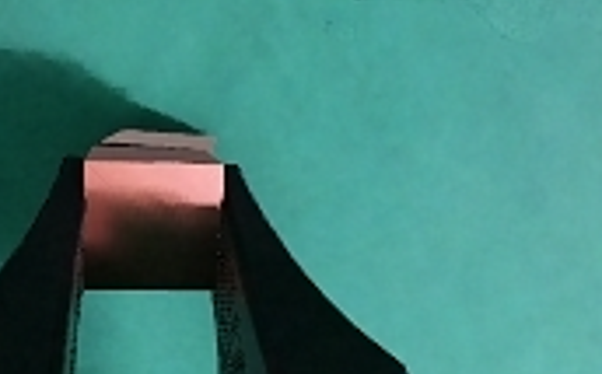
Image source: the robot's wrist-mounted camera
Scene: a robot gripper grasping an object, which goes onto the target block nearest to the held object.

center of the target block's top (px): (150, 197)
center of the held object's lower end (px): (147, 200)
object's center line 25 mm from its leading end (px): (151, 223)
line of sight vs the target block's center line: 17°
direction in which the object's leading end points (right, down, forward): [-0.10, -0.19, 0.98]
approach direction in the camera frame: [0.13, -0.22, 0.97]
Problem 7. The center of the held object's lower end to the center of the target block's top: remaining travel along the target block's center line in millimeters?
Hard to tell from this far: probably 1 to 17 mm. A closer look would help.
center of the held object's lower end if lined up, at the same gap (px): (147, 200)
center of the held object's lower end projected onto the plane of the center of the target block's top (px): (150, 197)
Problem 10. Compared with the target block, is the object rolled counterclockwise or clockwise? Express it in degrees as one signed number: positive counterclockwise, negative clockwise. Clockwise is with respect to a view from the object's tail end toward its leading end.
1
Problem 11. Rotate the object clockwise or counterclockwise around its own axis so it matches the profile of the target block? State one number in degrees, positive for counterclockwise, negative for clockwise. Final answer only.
-1
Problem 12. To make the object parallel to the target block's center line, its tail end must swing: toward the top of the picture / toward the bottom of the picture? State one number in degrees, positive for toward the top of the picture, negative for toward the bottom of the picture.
-2
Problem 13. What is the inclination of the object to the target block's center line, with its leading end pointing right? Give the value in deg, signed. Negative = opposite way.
-13
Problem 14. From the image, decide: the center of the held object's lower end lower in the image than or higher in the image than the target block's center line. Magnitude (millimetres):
0.0 mm
